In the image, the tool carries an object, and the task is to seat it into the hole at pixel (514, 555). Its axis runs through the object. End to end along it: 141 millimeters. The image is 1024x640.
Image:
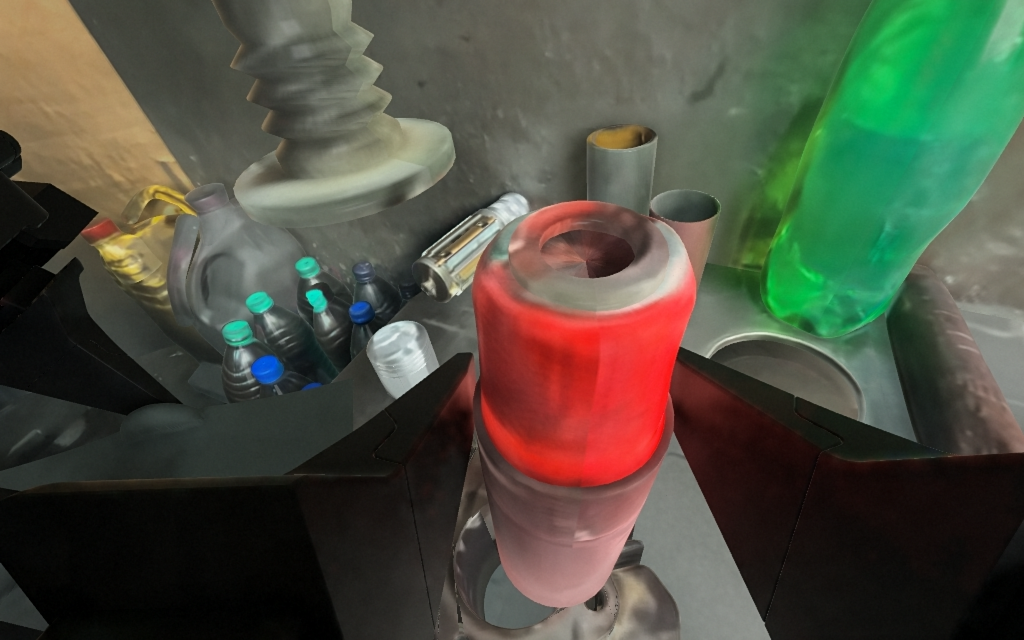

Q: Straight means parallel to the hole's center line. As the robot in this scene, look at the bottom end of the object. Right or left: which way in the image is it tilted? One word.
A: left
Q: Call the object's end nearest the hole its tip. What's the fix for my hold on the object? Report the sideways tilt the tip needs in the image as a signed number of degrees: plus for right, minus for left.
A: 5°
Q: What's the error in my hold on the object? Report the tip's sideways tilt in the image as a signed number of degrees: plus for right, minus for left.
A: -5°
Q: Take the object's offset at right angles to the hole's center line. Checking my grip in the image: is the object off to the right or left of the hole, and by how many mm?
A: Right, 17.6 mm
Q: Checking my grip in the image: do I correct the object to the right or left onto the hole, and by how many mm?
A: Left, 17.6 mm
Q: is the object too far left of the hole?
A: no
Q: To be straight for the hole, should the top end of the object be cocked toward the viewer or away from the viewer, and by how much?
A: Away from the viewer, 2°
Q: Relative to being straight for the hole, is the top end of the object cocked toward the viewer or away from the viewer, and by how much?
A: Toward the viewer, 2°
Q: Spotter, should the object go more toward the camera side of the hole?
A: Yes
